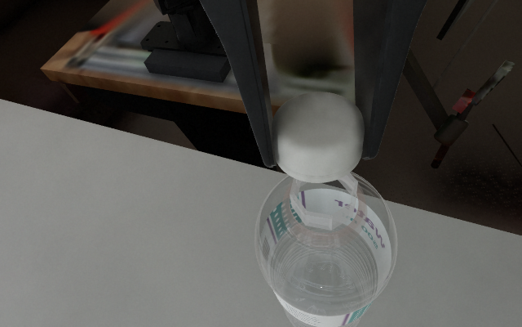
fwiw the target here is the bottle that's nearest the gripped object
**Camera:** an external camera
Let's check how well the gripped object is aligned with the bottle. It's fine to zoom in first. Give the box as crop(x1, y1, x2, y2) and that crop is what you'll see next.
crop(200, 60, 390, 250)
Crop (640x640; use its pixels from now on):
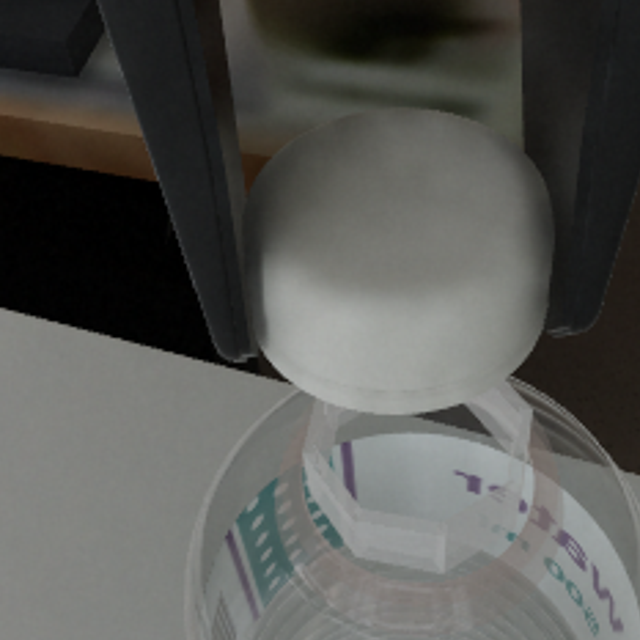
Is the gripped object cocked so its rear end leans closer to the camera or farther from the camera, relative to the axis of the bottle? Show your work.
Bottom at (394, 292)
10 mm back along its center line: (393, 220)
If it were straight, that would be at (392, 225)
The difference has a component of 5.8 px farther from the camera
At about 8.61 px/mm, that's 5.8 / 8.61 = 0.7 mm
Its rear end leans asin(0.7 / 10) = 4° that way, so its bottom points closer to the camera
Final answer: farther
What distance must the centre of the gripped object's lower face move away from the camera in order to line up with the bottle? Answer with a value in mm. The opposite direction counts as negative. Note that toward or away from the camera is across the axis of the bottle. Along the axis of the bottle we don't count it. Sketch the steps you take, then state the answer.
Bottom at (394, 292), bottle at (416, 430)
Gap along the axis ≈ 11.7 mm
Pushed straight on, it lands at (395, 358)
Its miss has a component of 71.9 px farther from the camera
Scale that way ≈ 8.27 px/mm
Offset = 71.9 / 8.27 = 8.7 mm
Final answer: -8.7
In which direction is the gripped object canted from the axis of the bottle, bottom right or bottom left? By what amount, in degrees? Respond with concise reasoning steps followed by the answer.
Bottom at (394, 292)
10 mm back along its center line: (393, 220)
If it were straight, that would be at (392, 225)
The difference has a component of 0.7 px right
At about 11.37 px/mm, that's 0.7 / 11.37 = 0.1 mm
Its rear end leans asin(0.1 / 10) = 1° that way, so its bottom points left
Final answer: left, 1°
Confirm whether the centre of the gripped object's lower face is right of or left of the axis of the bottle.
left
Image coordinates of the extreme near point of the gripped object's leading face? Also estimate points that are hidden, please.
(393, 415)
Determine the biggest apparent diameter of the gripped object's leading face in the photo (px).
300 px
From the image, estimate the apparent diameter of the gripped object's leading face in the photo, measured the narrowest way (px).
225 px
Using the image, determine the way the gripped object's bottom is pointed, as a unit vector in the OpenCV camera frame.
[0.14, 0.61, 0.78]
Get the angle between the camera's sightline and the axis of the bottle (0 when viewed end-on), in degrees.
29°
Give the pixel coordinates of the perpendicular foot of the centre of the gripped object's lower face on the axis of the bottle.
(417, 368)
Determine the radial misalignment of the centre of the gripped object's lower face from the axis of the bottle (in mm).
8.9 mm
